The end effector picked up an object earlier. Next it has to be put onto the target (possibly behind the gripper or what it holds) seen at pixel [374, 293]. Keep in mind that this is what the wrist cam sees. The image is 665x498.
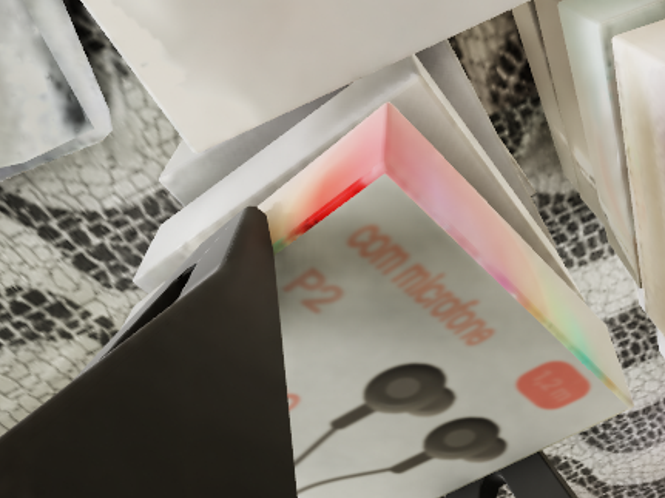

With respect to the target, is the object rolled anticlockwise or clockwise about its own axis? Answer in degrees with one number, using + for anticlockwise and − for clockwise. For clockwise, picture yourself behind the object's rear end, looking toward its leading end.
6
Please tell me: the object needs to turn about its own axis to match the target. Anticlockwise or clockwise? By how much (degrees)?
clockwise, 6°
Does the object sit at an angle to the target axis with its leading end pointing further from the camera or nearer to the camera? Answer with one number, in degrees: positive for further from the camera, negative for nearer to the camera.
-5
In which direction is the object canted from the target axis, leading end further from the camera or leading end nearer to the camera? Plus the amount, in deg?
nearer, 5°
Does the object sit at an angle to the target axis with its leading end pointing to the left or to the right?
right
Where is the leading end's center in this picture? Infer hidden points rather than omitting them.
(376, 314)
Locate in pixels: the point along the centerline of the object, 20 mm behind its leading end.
(372, 390)
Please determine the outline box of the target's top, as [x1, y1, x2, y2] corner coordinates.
[132, 74, 583, 442]
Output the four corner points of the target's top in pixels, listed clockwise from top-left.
(132, 283), (418, 74), (583, 301), (345, 442)
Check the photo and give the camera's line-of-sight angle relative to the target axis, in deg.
39°
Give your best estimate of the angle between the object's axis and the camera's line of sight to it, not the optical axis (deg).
46°
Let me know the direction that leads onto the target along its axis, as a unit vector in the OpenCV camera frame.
[-0.13, -0.49, 0.86]
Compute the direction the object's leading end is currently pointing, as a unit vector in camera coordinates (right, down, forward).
[-0.02, -0.56, 0.83]
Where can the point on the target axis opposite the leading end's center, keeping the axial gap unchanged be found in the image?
(376, 313)
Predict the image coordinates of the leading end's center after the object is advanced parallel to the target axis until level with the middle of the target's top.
(374, 293)
